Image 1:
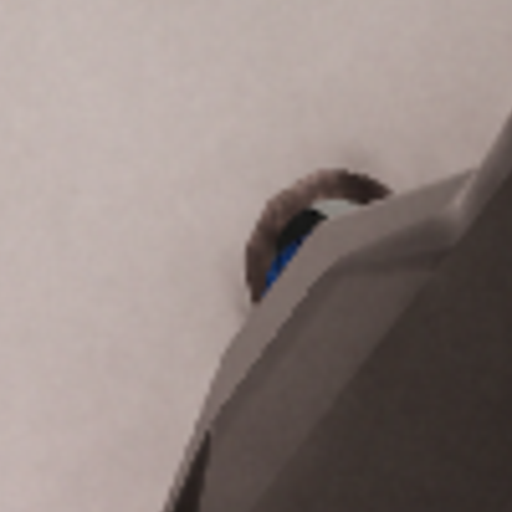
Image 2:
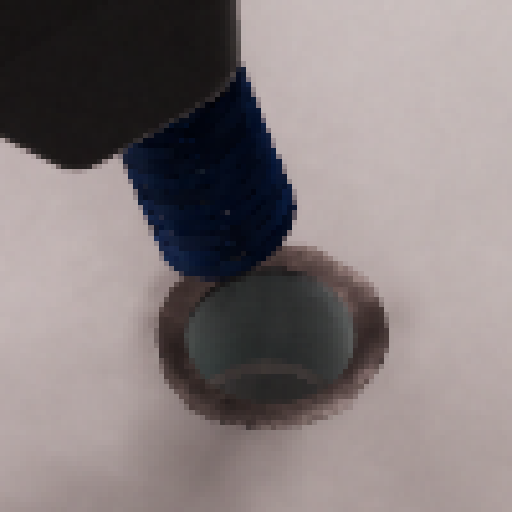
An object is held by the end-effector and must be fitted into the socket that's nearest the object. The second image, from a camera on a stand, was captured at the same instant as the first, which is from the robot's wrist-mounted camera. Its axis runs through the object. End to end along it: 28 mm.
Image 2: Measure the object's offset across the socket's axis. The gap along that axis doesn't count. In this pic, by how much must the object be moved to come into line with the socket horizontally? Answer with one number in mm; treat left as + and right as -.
-2 mm
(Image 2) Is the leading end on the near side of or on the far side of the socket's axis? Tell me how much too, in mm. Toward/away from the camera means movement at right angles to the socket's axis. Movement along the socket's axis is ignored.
Far side, 3 mm
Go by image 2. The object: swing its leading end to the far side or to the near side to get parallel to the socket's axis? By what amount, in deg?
Far side, 3.2°
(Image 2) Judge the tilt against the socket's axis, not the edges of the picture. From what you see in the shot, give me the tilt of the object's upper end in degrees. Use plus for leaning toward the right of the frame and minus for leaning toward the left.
-15.3°
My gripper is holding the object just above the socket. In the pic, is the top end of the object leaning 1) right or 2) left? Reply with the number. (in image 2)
2
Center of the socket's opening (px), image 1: (337, 272)
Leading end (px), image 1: (325, 290)
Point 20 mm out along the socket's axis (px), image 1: (466, 270)
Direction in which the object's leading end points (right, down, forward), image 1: [-0.20, -0.11, 0.97]
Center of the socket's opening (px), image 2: (270, 335)
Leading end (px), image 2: (227, 225)
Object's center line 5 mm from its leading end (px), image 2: (204, 168)
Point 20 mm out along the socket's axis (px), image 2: (276, 116)
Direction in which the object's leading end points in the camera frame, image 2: [0.30, 0.62, 0.72]
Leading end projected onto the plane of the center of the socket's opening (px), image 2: (226, 295)
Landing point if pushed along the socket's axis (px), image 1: (287, 290)
